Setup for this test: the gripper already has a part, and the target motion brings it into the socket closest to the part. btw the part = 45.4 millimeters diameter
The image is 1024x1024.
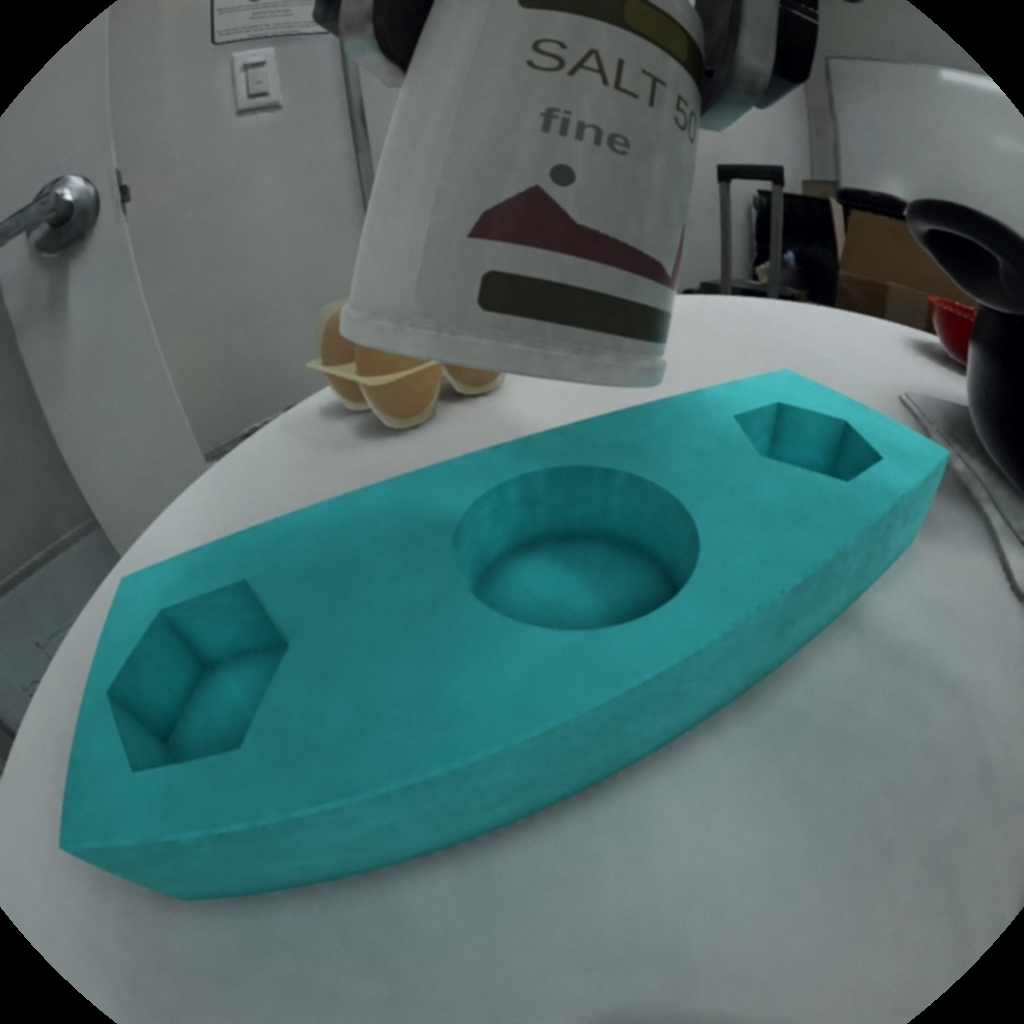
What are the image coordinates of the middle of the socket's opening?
(575, 530)
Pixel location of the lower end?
(502, 343)
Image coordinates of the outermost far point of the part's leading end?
(504, 329)
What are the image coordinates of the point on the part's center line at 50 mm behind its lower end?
(562, 33)
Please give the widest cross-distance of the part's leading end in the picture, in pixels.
327 px
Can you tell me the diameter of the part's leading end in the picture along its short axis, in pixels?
43 px
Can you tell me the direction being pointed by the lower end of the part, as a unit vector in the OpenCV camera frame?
[-0.17, 0.87, 0.47]
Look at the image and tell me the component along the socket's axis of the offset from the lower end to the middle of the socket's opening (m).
0.036 m
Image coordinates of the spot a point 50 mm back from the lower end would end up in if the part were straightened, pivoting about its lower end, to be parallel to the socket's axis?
(458, 10)
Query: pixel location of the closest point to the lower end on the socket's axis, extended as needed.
(565, 334)
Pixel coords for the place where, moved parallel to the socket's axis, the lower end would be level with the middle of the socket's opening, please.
(526, 542)
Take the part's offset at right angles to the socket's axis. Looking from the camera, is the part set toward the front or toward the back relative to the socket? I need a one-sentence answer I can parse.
It is set toward the front.
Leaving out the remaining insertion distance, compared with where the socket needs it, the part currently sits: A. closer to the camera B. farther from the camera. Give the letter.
A
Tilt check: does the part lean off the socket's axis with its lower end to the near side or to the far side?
near side
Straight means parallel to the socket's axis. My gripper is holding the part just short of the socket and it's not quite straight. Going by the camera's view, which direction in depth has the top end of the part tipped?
Away from the camera
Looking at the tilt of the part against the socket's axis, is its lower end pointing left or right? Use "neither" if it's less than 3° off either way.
left
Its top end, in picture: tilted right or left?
right
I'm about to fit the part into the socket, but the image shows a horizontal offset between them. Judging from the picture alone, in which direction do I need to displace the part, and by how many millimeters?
Right, 9 mm.
